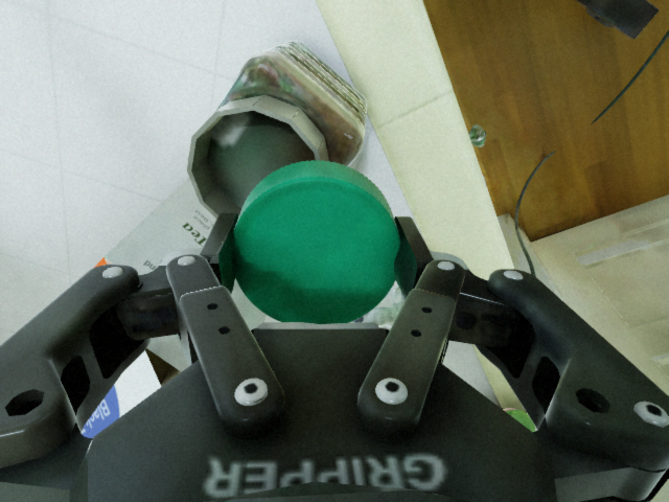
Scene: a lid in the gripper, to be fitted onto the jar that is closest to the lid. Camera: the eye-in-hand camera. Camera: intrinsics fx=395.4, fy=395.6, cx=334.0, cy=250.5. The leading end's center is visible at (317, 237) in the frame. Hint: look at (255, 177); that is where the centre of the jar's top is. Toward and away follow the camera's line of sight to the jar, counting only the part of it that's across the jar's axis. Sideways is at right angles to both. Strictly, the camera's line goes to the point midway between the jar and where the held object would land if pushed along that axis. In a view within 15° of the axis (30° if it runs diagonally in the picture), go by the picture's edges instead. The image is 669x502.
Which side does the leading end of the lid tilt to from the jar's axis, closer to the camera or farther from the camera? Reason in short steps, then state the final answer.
Leading end at (317, 237)
20 mm back along its center line: (317, 259)
If it were straight, that would be at (309, 263)
The difference has a component of 6.3 px closer to the camera
At about 2.15 px/mm, that's 6.3 / 2.15 = 2.9 mm
Its back end leans asin(2.9 / 20) = 8° that way, so its leading end points farther from the camera
=> Farther

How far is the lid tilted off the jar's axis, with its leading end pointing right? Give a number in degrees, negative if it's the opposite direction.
-5

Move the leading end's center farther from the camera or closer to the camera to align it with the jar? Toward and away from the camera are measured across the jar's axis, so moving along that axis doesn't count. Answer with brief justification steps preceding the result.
Leading end at (317, 237), jar at (255, 177)
Gap along the axis ≈ 9.7 mm
Pushed straight on, it lands at (320, 226)
Its miss has a component of 15.7 px farther from the camera
Scale that way ≈ 2.02 px/mm
Offset = 15.7 / 2.02 = 7.8 mm
=> Closer

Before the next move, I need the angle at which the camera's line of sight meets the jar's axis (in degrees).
28

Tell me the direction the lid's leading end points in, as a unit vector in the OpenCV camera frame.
[-0.04, -0.46, 0.89]

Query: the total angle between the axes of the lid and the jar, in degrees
10
